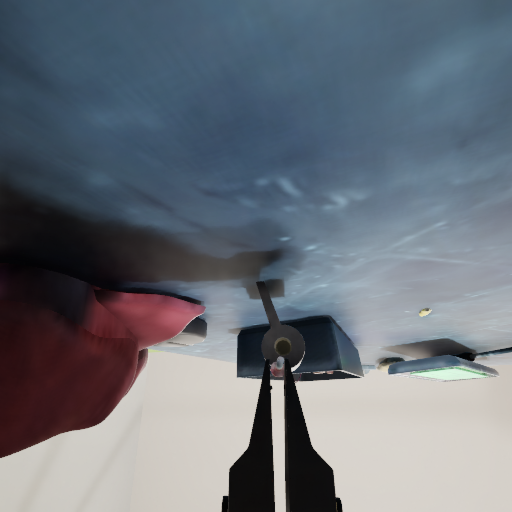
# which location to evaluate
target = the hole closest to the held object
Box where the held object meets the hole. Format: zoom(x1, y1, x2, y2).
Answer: zoom(230, 320, 330, 420)
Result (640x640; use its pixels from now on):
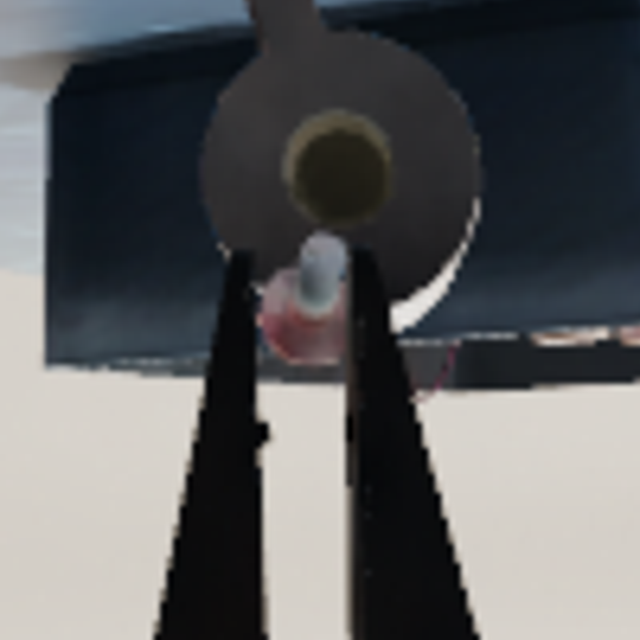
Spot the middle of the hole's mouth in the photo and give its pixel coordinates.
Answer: (339, 169)
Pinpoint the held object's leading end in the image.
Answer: (306, 325)
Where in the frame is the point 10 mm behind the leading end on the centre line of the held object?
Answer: (322, 259)
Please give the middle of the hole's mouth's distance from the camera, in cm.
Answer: 13.4 cm
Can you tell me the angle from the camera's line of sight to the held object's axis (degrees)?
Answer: 21°
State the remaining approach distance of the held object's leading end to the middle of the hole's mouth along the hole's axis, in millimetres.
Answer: Can't tell exactly from nearly end-on: roughly 0 to 10 mm. A look from the side would help.
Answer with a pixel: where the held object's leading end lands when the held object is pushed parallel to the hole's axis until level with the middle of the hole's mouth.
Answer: (308, 327)
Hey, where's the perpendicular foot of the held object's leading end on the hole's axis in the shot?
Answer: (338, 163)
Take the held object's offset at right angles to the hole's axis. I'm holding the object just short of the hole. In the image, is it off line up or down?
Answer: down
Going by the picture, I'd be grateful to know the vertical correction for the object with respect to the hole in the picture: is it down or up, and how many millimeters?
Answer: Up, 9.3 mm
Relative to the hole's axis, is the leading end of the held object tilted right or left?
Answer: Left
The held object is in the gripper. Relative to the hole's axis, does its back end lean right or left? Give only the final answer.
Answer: Right
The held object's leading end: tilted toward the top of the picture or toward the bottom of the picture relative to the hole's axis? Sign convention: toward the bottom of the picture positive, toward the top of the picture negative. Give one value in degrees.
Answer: 18
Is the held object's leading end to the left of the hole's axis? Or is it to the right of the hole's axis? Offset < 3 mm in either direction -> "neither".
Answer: neither
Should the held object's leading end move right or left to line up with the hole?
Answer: Right
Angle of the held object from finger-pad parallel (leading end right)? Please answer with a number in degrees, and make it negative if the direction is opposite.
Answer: -3
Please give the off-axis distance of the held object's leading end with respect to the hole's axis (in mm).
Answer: 9.5 mm
